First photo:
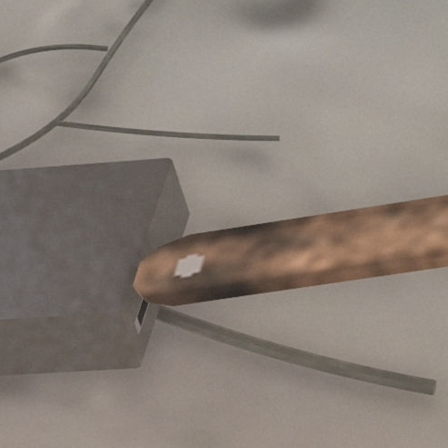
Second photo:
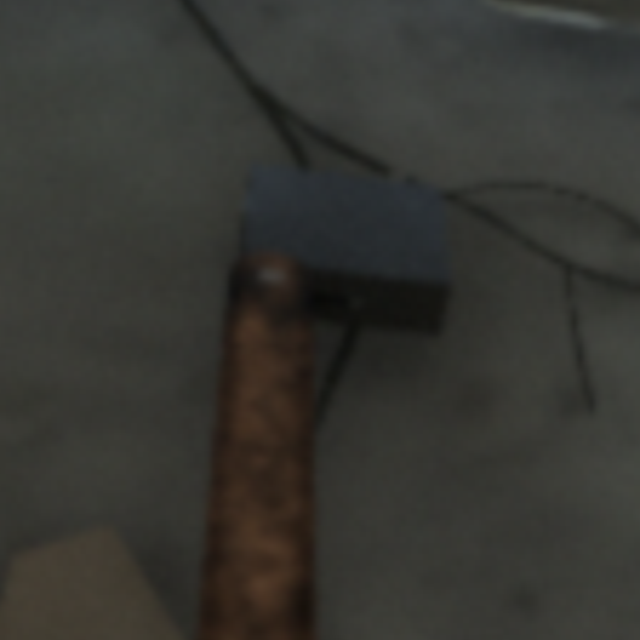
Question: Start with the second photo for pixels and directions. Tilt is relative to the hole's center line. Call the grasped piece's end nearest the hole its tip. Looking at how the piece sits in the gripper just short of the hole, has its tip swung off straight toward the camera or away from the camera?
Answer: Its tip has swung 6° away from the camera.

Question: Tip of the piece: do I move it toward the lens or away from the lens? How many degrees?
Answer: Toward the lens, 6°

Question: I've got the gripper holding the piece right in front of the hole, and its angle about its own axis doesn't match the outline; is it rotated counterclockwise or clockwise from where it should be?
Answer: It's rotated 2° counterclockwise from where it should be.

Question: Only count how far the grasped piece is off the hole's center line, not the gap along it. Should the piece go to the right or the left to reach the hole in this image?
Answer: The right

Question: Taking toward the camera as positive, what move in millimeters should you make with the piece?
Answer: -8 mm
